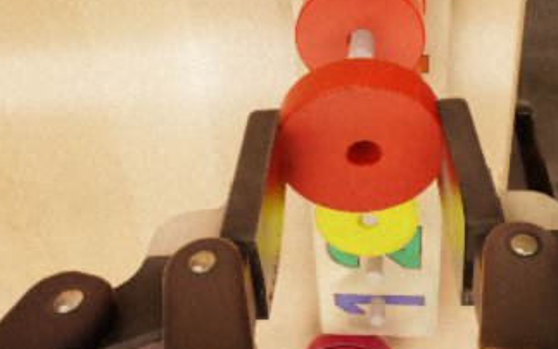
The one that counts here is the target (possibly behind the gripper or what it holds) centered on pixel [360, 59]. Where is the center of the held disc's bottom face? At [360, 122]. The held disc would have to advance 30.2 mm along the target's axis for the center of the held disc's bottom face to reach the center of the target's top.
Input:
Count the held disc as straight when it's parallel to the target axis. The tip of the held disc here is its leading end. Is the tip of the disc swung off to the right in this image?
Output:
No.
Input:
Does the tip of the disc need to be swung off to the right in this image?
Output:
Yes.
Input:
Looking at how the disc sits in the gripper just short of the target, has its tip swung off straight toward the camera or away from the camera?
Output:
Its tip has swung 3° toward the camera.
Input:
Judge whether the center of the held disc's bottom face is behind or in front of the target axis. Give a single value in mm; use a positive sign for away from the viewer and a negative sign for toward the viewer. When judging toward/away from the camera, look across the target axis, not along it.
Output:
-2.7
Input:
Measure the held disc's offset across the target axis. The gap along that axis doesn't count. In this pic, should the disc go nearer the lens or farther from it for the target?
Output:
Farther
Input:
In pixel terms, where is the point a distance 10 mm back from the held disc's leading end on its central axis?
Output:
[361, 153]
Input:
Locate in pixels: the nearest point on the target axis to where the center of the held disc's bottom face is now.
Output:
[352, 131]
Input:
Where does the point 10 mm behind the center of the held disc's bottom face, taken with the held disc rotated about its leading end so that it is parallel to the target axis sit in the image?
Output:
[357, 151]
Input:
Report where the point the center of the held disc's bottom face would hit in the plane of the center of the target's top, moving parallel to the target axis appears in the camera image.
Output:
[367, 51]
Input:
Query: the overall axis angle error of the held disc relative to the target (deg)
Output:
6
